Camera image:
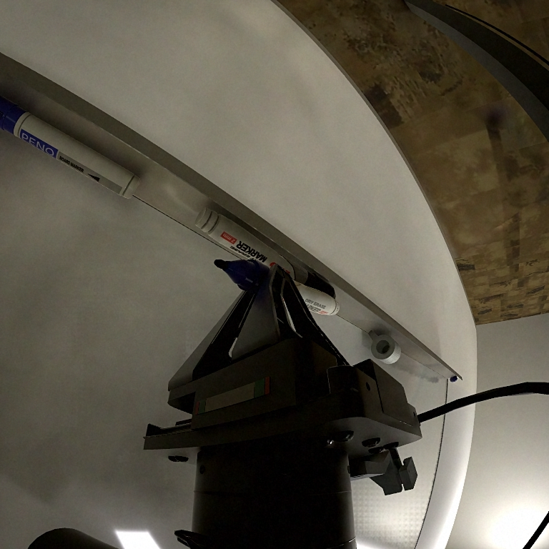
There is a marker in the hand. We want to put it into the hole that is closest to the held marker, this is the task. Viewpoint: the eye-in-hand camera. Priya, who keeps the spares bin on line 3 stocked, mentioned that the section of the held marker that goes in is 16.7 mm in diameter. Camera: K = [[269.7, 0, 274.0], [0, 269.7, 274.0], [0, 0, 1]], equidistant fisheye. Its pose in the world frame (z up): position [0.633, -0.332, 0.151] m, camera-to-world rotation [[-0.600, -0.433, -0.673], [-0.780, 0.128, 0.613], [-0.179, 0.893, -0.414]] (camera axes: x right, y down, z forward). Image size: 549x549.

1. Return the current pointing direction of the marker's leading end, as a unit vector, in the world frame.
[-0.98, 0.02, -0.18]
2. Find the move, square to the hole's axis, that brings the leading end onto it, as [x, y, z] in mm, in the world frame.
[0.0, 0.1, 0.0]
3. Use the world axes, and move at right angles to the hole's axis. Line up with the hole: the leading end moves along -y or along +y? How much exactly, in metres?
0.000 m
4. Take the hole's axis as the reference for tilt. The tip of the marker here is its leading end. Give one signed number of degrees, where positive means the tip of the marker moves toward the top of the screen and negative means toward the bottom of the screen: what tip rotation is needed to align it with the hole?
-10
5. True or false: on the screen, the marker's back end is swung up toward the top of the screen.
False
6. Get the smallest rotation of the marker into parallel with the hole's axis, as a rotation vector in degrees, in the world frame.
[0, 10, 1]
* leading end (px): (332, 307)
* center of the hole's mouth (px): (382, 346)
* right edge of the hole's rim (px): (389, 345)
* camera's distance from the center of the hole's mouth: 36.9 cm
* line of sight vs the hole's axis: 20°
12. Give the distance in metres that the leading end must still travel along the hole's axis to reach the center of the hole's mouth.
Hard to tell at this size: about 0.129 to 0.167 m. A closer look would help.
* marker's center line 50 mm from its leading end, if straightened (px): (301, 283)
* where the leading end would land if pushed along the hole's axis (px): (382, 346)
